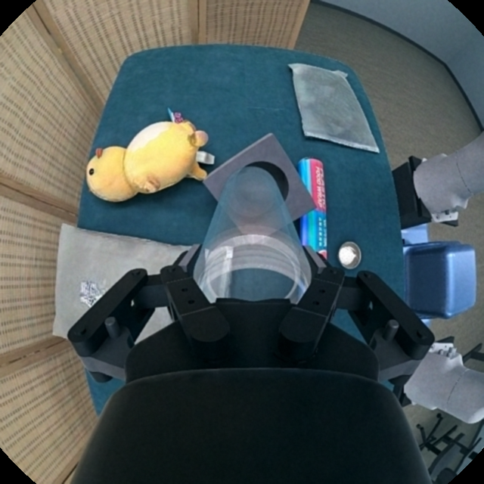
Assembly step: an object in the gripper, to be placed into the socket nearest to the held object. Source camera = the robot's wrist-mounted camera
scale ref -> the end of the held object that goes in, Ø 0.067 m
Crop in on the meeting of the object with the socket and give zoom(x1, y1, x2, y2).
zoom(120, 140, 360, 380)
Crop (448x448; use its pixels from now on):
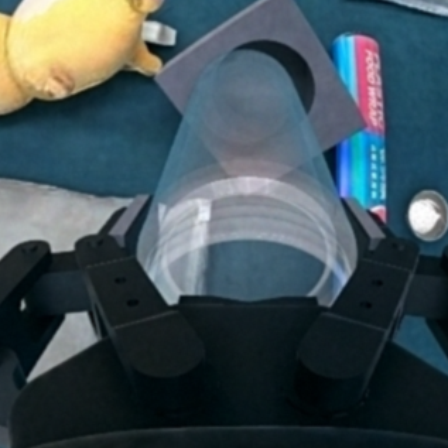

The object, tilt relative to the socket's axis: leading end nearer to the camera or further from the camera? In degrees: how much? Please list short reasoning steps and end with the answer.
Leading end at [244, 97]
50 mm back along its center line: [245, 123]
If it were straight, that would be at [244, 122]
The difference has a component of 1.4 px further from the camera
At about 1.68 px/mm, that's 1.4 / 1.68 = 0.8 mm
Its tail end leans asin(0.8 / 50) = 1° that way, so its leading end points nearer to the camera
Answer: 1° nearer

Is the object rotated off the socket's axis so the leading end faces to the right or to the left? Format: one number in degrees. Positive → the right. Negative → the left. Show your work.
Leading end at [244, 97]
50 mm back along its center line: [245, 123]
If it were straight, that would be at [244, 122]
The difference has a component of 0.9 px to the right
At about 1.79 px/mm, that's 0.9 / 1.79 = 0.5 mm
Its tail end leans asin(0.5 / 50) = 1° that way, so its leading end points to the left
Answer: -1

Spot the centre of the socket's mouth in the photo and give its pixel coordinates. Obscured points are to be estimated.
[263, 90]

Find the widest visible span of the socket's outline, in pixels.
103

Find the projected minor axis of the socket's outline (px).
98

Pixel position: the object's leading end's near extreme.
[240, 48]

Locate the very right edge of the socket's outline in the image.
[314, 88]

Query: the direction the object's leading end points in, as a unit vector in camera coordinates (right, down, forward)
[0.03, -0.51, 0.86]

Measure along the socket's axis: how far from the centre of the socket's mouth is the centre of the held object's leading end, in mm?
Unclear from this far: probably 0 to 20 mm. A closer look would settle it.

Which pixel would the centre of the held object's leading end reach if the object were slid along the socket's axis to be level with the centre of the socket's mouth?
[244, 95]
